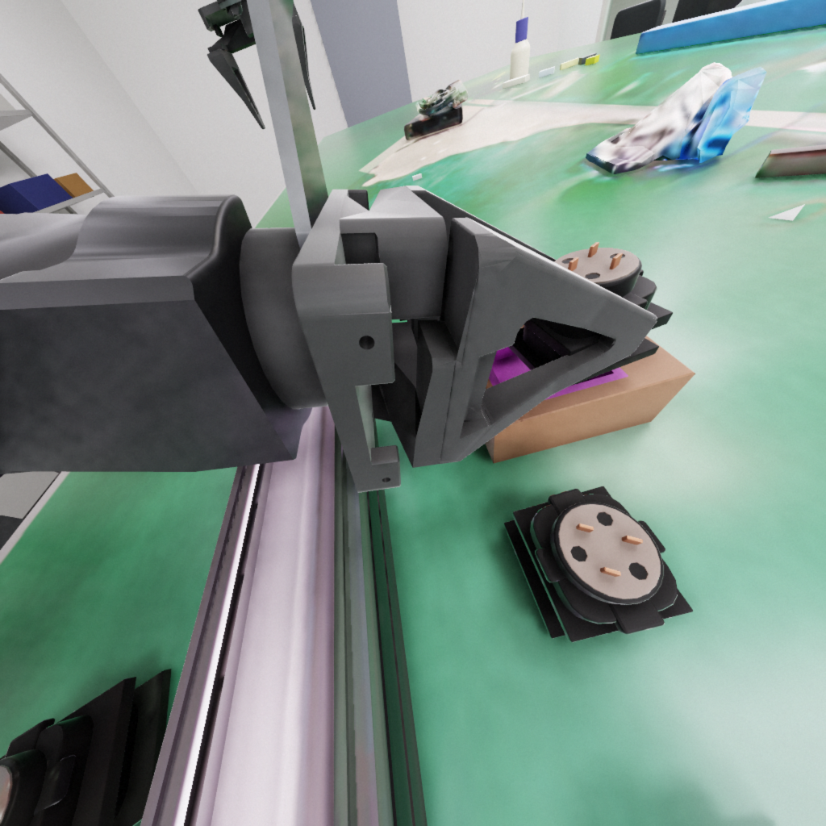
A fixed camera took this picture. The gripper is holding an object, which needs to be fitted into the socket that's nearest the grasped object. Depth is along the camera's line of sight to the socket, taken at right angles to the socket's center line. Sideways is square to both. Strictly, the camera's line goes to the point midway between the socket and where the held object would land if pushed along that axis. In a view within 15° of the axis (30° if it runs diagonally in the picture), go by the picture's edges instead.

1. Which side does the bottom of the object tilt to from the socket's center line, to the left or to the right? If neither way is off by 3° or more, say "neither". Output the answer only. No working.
neither

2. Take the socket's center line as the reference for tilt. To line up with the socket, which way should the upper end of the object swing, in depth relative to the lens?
Toward the lens

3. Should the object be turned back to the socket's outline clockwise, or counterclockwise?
clockwise

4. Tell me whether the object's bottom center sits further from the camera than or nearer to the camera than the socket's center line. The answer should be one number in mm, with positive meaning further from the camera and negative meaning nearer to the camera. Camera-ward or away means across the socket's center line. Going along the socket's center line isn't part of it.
-0.7

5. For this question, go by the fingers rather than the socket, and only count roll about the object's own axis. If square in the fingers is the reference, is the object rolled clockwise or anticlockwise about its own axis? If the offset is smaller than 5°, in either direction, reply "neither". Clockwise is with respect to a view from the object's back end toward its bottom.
Anticlockwise
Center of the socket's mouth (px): (538,357)
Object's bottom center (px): (569,347)
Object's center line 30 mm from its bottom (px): (587,280)
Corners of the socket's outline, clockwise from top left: (479,345), (561,320), (614,373), (511,402)
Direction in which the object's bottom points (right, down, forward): [0.24, 0.62, 0.75]
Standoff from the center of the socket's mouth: 9.4 mm
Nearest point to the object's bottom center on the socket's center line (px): (541,343)
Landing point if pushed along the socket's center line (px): (564,362)
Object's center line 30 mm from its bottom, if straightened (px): (590,282)
